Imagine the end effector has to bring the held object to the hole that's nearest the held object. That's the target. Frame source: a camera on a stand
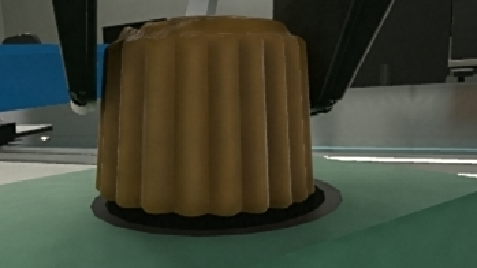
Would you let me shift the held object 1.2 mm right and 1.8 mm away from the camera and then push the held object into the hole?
Not yet. Tilt the held object's tail end 3 degrees left, pivoting on its bottom. Then make that move, and guide it straight in.
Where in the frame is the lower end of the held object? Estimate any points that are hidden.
(201, 186)
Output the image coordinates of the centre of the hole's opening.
(211, 194)
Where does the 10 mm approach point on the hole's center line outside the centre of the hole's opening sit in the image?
(208, 124)
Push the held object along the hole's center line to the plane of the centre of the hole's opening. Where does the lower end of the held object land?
(202, 198)
